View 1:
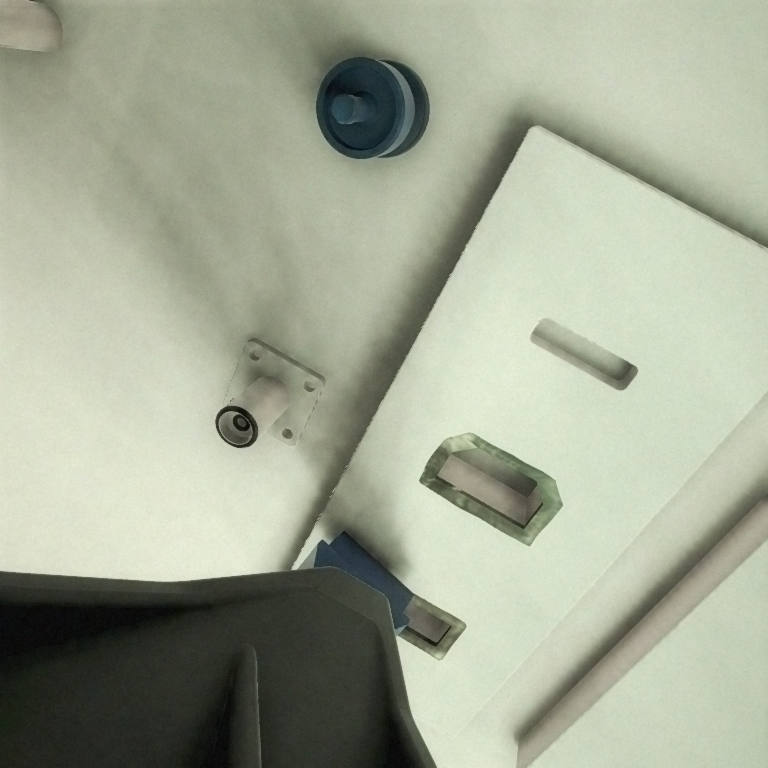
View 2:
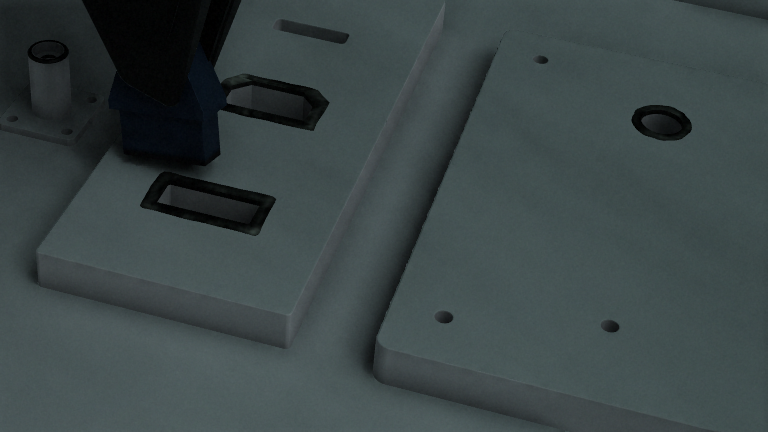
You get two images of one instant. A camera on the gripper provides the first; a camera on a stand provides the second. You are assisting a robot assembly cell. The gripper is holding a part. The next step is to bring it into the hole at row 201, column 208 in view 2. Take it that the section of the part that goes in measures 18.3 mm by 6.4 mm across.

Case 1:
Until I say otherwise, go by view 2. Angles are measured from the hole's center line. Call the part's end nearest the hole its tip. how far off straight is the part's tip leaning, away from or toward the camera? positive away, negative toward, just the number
-14.4°
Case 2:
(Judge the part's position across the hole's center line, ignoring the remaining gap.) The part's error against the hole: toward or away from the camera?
Away
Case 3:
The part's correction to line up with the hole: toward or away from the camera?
Toward
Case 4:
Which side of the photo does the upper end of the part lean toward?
The left.
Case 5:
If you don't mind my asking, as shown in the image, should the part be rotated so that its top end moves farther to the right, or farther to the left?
Its top end should move 4.3° farther to the right.
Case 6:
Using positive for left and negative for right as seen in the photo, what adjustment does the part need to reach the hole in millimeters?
-7.0 mm
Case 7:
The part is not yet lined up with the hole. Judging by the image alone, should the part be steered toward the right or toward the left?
Toward the right
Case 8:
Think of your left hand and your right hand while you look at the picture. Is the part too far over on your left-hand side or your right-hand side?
It's too far over on the left-hand side.
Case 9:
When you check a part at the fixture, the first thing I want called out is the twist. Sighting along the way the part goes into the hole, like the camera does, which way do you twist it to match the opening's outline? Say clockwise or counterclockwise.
counterclockwise
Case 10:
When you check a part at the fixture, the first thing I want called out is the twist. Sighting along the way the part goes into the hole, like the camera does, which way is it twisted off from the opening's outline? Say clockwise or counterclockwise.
clockwise
